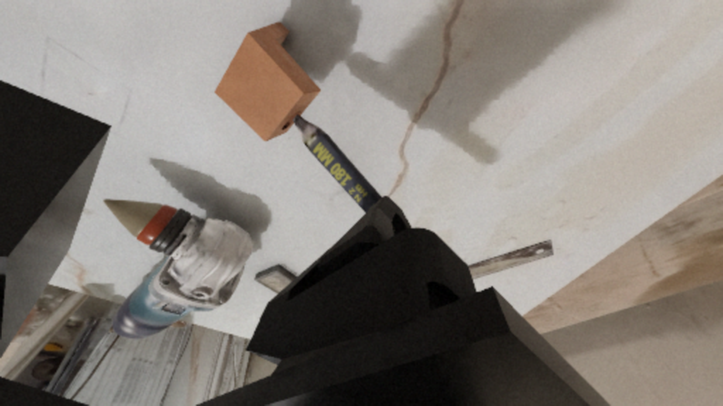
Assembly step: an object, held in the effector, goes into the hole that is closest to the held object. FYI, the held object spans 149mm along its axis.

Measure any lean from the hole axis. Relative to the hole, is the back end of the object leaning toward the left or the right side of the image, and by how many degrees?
Toward the left side, 2 degrees
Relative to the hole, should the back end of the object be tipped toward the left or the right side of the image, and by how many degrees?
Toward the right side, 2 degrees
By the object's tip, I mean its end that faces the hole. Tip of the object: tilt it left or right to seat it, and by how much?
Left by 2°
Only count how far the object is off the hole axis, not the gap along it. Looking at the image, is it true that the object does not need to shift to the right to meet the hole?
Yes
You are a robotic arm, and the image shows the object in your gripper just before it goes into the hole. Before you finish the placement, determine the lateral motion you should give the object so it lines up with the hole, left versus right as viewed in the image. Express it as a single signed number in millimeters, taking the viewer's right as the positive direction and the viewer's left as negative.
-3.1 mm
